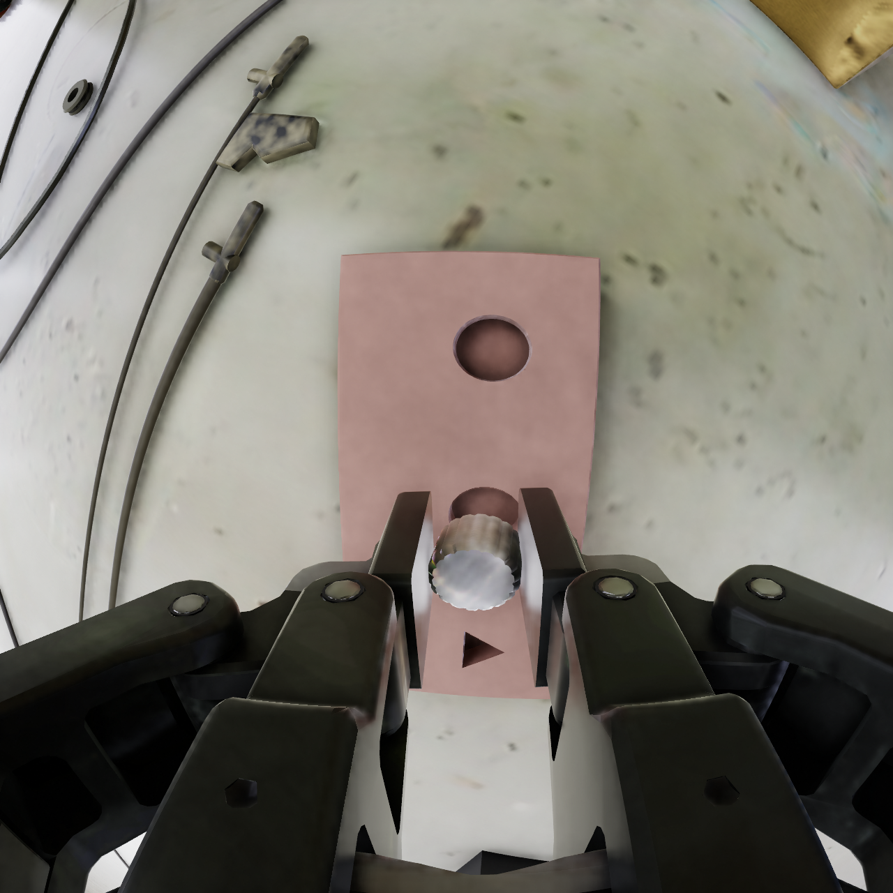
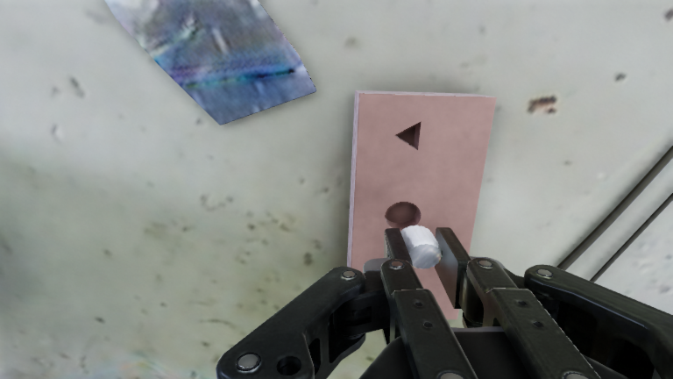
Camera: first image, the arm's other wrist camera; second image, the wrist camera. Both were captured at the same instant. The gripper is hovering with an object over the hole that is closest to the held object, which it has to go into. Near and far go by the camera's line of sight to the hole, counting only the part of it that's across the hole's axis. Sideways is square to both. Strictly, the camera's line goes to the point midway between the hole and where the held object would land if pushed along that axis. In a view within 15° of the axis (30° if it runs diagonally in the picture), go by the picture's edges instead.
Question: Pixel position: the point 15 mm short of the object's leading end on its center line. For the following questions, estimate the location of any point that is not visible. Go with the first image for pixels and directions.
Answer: (474, 579)
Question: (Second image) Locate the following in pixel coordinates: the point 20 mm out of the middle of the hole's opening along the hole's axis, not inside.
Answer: (411, 232)
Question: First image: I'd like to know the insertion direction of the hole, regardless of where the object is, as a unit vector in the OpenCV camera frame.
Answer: [0.11, -0.18, 0.98]
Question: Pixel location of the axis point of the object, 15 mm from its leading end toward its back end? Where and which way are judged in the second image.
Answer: (423, 255)
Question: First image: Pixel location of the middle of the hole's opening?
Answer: (485, 517)
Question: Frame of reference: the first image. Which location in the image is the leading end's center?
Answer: (479, 547)
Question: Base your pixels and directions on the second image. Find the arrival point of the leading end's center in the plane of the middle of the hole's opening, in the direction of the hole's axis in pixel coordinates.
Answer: (403, 219)
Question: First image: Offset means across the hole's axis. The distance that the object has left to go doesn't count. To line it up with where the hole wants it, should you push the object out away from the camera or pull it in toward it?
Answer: Push out
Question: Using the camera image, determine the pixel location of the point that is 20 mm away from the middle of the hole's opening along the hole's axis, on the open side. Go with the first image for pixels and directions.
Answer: (483, 546)
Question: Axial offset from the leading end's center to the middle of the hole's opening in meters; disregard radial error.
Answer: 0.0250 m
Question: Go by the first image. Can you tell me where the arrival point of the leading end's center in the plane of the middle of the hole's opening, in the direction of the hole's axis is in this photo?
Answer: (483, 511)
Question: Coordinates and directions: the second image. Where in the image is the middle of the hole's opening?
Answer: (403, 216)
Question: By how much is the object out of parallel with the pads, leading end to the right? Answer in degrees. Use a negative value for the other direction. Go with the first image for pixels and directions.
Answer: +4
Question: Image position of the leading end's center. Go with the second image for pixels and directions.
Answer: (414, 239)
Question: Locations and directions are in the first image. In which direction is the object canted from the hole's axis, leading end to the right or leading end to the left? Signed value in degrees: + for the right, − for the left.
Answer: +1
